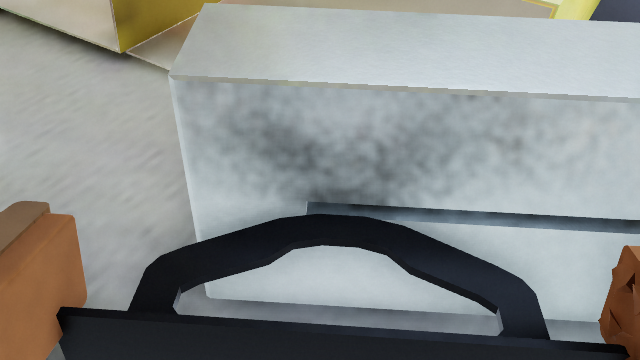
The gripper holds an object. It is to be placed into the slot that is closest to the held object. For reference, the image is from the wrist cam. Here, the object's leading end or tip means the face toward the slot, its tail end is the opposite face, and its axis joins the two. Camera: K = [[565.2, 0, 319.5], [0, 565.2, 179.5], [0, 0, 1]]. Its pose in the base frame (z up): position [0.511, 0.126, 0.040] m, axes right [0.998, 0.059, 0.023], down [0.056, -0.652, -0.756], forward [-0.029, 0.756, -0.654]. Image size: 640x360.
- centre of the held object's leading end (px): [341, 218]
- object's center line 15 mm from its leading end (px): [337, 296]
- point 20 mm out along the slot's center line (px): [505, 334]
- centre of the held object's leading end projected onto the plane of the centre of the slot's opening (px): [341, 211]
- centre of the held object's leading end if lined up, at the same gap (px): [481, 225]
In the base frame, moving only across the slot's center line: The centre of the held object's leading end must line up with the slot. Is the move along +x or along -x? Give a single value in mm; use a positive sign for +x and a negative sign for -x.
20.4
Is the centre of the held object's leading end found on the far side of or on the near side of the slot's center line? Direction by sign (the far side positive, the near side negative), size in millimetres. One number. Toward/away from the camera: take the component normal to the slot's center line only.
-3.6
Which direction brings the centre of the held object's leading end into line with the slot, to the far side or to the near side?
far side
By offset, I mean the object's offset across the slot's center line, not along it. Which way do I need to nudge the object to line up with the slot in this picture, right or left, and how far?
Right, 20.1 mm
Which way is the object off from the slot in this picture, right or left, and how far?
Left, 20.1 mm
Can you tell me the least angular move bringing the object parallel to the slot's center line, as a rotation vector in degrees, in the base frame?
[4, 0, 1]
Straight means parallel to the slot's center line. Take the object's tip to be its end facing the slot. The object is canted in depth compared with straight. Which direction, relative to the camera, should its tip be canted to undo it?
Toward the camera
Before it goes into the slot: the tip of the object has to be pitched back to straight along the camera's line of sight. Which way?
Toward the lens
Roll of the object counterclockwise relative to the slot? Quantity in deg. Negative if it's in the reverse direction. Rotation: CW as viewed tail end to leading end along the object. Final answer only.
0
